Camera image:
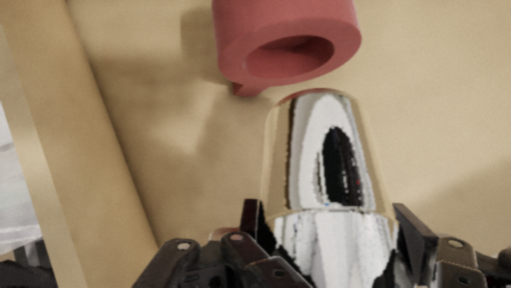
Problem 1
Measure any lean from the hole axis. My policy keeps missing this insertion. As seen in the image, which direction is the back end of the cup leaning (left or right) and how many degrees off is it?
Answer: Left, 4 degrees
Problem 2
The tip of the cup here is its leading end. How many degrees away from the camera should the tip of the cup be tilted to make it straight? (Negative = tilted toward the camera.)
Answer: -22°
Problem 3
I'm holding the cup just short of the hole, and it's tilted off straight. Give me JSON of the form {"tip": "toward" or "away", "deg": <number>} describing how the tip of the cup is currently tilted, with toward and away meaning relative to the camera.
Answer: {"tip": "away", "deg": 22}
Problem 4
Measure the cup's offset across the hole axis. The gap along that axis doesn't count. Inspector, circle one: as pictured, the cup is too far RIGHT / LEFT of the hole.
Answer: Right
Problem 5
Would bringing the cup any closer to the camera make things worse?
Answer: Yes
